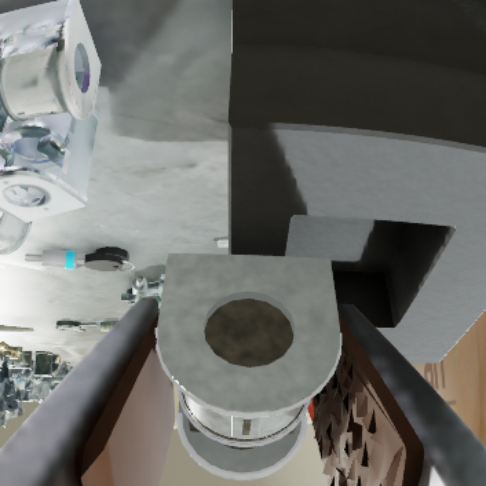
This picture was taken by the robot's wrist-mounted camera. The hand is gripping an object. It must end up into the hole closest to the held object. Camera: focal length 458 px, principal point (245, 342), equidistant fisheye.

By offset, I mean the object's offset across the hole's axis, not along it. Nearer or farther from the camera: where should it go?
farther
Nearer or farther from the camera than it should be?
nearer
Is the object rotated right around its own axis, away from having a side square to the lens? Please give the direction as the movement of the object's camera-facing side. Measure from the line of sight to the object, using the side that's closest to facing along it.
yes
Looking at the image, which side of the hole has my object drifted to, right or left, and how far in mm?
Left, 23.7 mm
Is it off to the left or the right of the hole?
left
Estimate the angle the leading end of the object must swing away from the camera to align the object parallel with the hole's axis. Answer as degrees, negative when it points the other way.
-5
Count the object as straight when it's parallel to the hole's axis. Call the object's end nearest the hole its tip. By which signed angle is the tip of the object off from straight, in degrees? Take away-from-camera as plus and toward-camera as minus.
+5°
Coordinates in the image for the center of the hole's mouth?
(355, 281)
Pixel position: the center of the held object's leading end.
(245, 316)
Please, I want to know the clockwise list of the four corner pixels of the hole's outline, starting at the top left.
(291, 214), (457, 227), (396, 327), (273, 325)
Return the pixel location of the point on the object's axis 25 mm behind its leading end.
(244, 432)
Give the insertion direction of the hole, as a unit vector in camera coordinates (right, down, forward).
[0.00, -0.89, 0.46]
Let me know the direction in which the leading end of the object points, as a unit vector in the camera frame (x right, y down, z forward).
[0.01, -0.84, 0.54]
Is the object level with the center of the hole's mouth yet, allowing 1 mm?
no
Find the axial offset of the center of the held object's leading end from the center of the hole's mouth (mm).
9.5 mm
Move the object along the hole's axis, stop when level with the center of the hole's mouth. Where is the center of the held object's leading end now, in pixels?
(245, 278)
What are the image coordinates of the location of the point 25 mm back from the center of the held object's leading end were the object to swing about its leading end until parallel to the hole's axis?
(245, 436)
